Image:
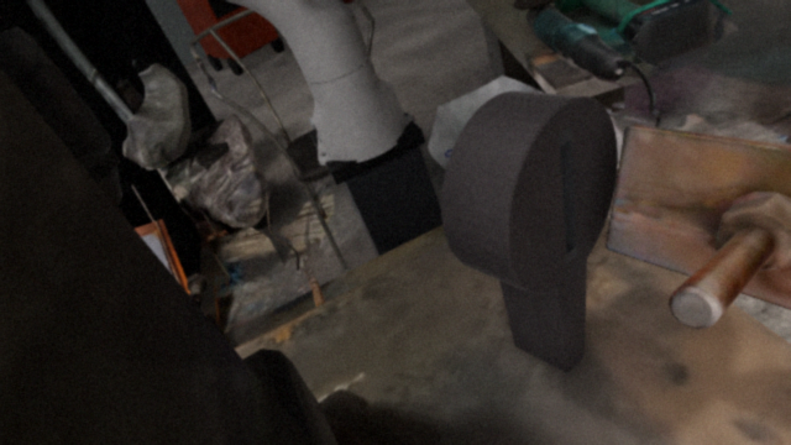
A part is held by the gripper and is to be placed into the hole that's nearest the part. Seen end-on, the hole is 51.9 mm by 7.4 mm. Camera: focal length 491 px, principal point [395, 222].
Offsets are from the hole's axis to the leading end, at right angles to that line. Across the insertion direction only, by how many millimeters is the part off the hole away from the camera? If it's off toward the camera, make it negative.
+1.9 mm

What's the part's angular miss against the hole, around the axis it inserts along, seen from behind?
13 degrees clockwise

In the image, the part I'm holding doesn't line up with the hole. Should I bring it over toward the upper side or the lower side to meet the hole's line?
lower

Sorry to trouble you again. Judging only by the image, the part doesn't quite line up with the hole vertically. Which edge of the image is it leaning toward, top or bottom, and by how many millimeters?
Top, 8.4 mm

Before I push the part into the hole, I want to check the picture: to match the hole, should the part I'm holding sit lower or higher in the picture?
lower
